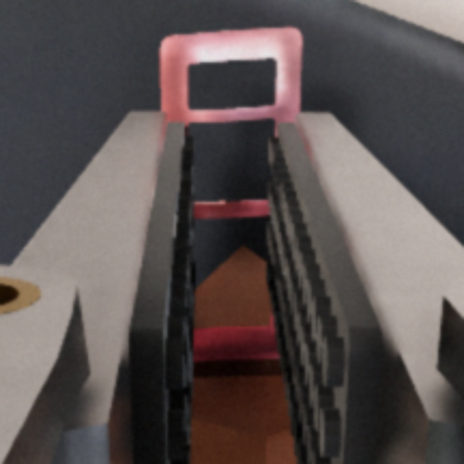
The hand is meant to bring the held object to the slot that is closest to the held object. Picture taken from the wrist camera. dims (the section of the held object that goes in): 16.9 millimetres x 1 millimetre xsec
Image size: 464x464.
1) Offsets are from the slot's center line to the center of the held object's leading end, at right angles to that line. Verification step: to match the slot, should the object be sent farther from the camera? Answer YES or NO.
YES
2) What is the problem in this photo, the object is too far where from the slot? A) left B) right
A
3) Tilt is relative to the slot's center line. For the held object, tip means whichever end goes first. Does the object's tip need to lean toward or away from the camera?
It needs to lean away from the camera.
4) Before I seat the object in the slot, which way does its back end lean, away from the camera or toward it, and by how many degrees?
Away from the camera, by 9 degrees.
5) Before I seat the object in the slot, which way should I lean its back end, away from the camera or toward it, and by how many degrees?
Toward the camera, by 9 degrees.
